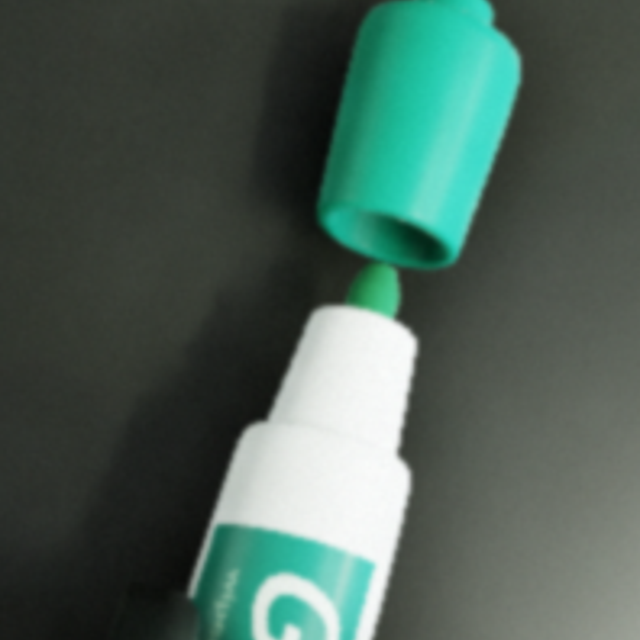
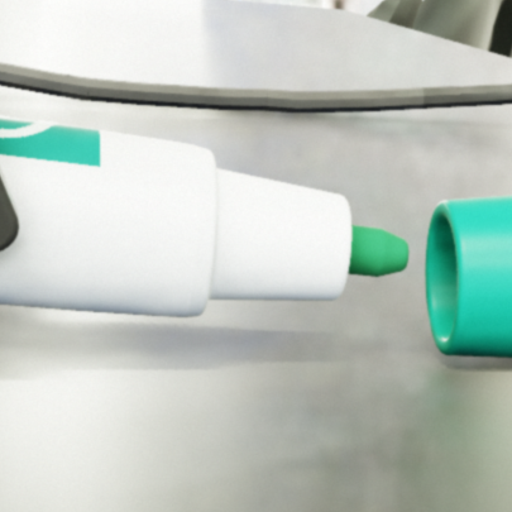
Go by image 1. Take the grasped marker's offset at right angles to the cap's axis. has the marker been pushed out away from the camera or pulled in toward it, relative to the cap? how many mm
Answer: pulled in toward the camera, 2 mm
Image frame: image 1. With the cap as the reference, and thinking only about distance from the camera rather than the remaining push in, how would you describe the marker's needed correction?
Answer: Further from the camera
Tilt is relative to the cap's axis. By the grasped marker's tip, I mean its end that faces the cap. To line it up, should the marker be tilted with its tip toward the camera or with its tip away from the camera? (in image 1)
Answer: Tilt it 5° with its tip toward the camera.
